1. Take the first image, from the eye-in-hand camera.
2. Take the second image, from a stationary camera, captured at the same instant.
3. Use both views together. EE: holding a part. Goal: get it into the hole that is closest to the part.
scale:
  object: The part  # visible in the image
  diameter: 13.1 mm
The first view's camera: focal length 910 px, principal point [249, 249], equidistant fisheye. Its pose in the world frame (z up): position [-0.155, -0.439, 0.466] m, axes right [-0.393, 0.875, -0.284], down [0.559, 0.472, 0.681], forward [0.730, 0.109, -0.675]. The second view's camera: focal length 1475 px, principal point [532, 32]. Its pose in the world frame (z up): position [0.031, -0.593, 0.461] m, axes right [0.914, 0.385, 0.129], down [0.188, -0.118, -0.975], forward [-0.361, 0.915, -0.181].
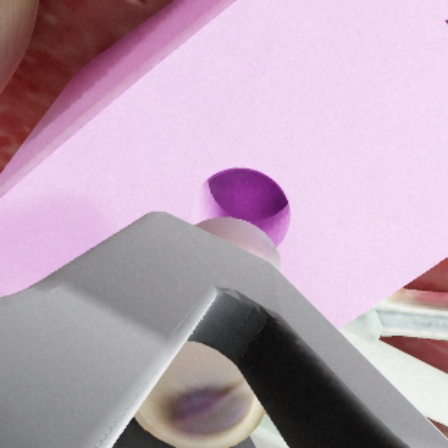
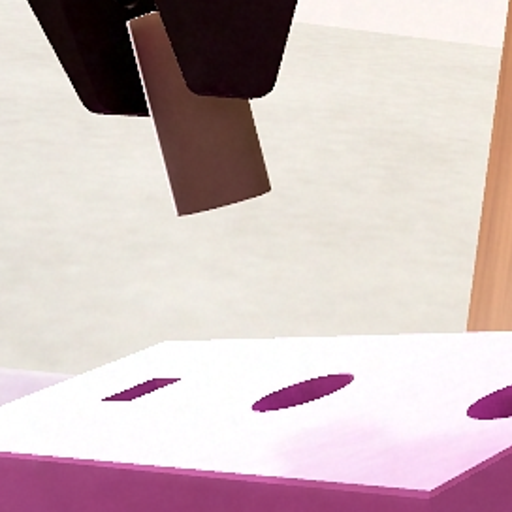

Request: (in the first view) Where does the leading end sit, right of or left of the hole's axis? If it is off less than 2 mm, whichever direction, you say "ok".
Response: ok

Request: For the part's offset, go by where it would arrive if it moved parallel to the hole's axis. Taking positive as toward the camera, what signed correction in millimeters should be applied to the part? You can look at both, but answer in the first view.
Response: -4 mm
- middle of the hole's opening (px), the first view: [241, 214]
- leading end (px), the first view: [226, 268]
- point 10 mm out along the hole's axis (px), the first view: [233, 241]
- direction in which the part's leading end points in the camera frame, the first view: [0.08, -0.40, 0.91]
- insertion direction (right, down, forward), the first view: [0.10, -0.39, 0.91]
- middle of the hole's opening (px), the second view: [303, 392]
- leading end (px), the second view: [224, 203]
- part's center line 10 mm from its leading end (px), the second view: [206, 132]
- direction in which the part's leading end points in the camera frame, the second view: [0.25, 0.97, 0.00]
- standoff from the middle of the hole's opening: 27 mm
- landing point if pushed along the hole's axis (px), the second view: [276, 397]
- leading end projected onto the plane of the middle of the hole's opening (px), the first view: [249, 190]

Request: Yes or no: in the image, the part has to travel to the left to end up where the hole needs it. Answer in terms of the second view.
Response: No

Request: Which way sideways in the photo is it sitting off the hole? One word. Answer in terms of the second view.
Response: left
